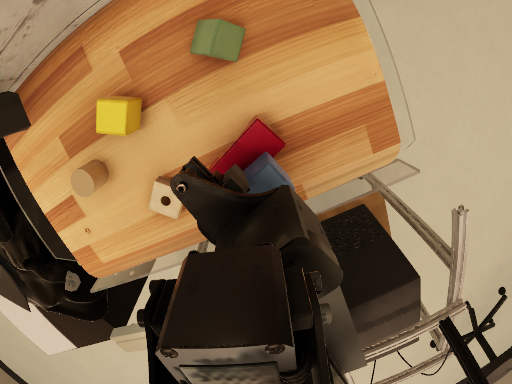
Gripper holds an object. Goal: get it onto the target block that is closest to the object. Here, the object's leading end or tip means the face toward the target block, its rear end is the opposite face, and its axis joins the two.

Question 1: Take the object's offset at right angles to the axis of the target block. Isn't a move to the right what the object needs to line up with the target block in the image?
No
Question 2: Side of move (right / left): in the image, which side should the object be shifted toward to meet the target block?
Left
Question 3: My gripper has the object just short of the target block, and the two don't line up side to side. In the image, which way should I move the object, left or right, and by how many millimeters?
Left, 4.5 mm
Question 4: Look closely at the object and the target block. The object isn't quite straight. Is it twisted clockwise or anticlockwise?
clockwise
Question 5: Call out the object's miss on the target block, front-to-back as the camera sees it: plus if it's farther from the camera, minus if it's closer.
+21.2 mm
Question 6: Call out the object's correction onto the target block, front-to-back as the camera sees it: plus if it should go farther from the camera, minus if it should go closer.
-21.2 mm
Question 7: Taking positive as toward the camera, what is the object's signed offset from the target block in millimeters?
-21.2 mm
